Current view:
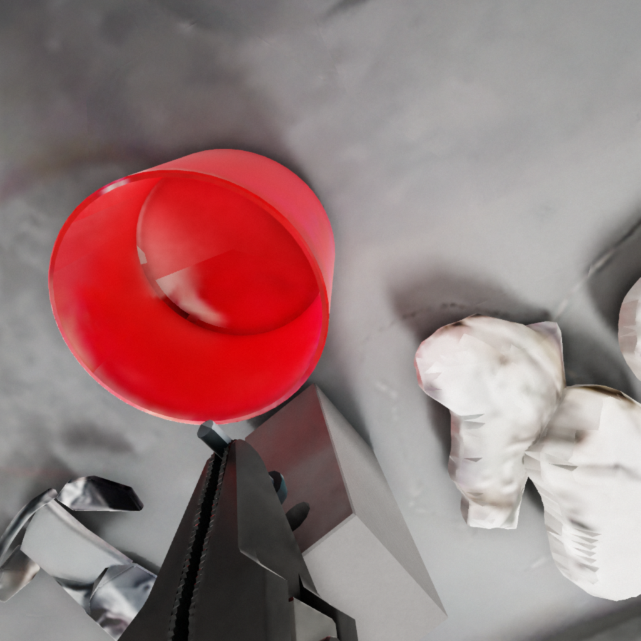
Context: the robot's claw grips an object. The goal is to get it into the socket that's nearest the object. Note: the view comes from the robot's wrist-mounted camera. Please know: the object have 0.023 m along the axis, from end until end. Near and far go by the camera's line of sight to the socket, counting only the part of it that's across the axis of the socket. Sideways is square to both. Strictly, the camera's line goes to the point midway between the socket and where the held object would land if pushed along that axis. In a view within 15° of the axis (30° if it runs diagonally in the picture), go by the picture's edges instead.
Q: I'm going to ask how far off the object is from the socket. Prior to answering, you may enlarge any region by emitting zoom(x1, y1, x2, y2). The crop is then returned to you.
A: zoom(170, 390, 350, 570)
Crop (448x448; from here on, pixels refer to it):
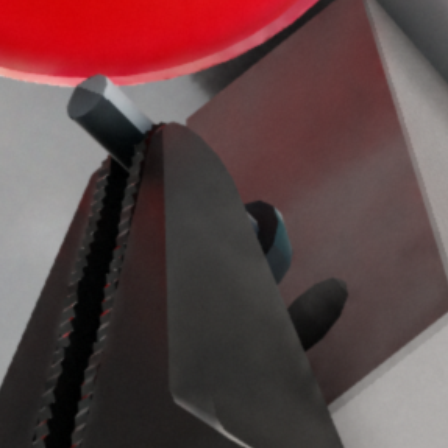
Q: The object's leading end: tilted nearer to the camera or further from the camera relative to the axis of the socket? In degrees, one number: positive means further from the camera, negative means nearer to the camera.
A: 11
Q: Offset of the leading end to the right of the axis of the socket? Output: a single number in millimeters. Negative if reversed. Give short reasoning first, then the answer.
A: Leading end at (270, 269), socket at (308, 318)
Gap along the axis ≈ 5.2 mm
Pushed straight in, it lands at (312, 315)
Its miss has a component of 5.7 px to the right
Scale that way ≈ 13.21 px/mm
Offset = 5.7 / 13.21 = 0.4 mm
=> 0.4
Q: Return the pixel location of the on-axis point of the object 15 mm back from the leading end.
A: (144, 150)
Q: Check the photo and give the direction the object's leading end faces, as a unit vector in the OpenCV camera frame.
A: [0.58, 0.70, 0.41]
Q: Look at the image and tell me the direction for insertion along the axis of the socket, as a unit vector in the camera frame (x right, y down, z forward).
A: [0.62, 0.75, 0.23]
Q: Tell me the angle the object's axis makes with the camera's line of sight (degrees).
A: 57
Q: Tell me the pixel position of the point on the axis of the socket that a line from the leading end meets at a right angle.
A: (265, 272)
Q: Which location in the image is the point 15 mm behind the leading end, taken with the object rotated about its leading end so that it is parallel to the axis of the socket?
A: (142, 133)
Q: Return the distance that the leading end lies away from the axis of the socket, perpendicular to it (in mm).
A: 0.5
